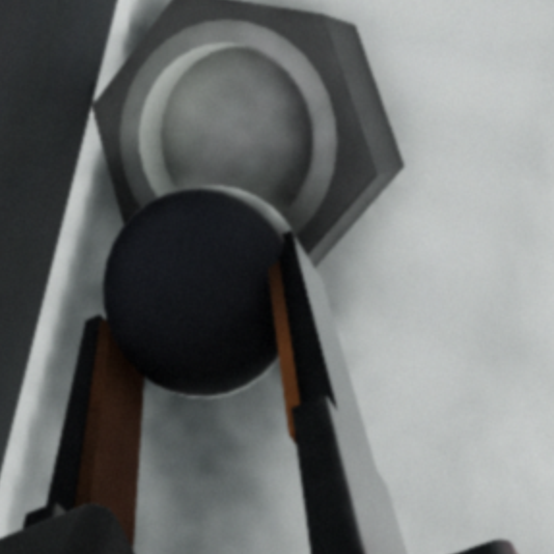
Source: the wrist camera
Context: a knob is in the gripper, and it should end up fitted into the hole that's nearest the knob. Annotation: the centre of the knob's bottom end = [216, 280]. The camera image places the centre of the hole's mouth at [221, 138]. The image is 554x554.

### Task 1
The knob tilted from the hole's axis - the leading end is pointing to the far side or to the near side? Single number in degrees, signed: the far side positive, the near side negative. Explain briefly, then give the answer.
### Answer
If it were straight, the knob would be seen about 28° from end-on
It's seen about 17° from end-on
Its rear end leans 28 - 17 = 11° to the near side, so its leading end points to the far side
Answer: 11
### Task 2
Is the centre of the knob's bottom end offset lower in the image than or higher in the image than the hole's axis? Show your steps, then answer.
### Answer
Leading end at [216, 280], hole at [221, 138]
Gap along the axis ≈ 17.4 mm
Pushed straight in, it lands at [245, 266]
Its miss has a component of 130.2 px toward the bottom of the picture
Scale that way ≈ 3.96 px/mm
Offset = 130.2 / 3.96 = 32.9 mm
Answer: Lower
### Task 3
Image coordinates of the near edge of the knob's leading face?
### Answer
[306, 258]
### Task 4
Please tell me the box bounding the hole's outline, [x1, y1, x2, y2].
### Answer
[139, 43, 312, 235]
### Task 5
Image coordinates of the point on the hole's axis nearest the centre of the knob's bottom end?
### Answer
[191, 141]
